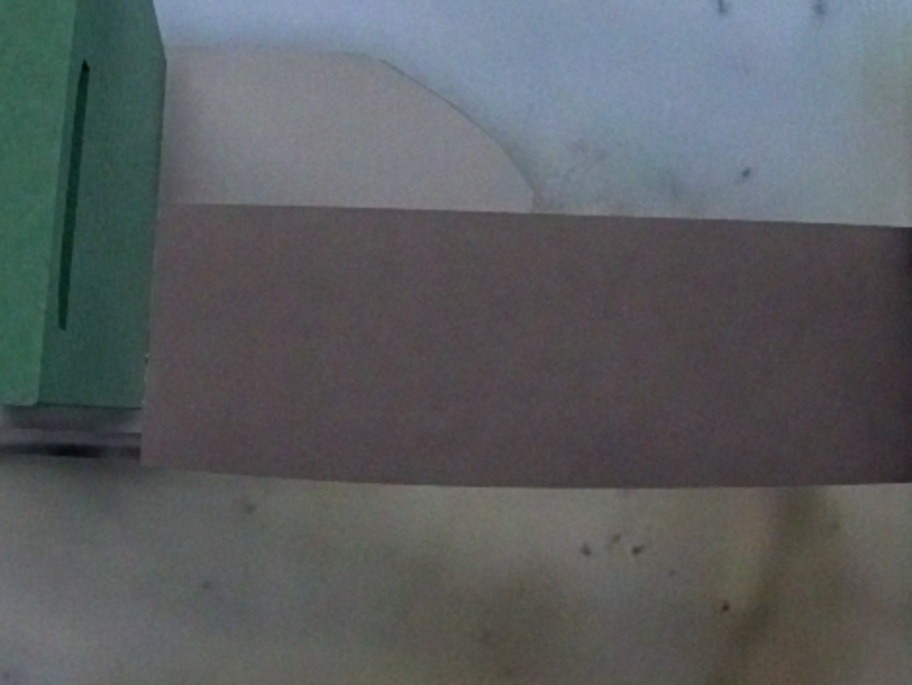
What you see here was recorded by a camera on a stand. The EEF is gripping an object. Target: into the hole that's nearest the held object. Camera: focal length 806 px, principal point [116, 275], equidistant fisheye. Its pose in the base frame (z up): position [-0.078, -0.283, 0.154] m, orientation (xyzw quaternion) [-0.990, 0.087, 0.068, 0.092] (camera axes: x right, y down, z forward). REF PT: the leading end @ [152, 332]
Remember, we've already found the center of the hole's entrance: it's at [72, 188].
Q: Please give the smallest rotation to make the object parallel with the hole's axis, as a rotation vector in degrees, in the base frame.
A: [2, 10, 0]
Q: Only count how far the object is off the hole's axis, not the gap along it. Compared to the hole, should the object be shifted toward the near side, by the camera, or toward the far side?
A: Toward the far side, 3.4 mm.
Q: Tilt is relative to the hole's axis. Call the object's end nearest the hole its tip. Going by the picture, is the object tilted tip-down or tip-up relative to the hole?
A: tip-down
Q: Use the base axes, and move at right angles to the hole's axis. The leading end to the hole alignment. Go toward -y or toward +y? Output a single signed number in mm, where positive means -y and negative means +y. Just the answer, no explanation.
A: -13.6
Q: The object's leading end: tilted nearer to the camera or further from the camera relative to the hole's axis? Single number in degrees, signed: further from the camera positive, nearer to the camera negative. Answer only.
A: 10
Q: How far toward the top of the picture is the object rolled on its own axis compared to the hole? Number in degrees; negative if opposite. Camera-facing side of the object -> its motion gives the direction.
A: 1
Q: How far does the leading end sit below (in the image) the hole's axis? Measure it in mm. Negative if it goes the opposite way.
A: 13.6
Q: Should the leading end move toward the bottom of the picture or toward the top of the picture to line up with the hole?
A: up
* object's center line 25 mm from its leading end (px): [422, 343]
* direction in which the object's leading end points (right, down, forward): [-0.94, -0.03, 0.33]
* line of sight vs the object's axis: 73 degrees
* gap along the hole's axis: 9.1 mm
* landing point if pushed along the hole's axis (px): [58, 326]
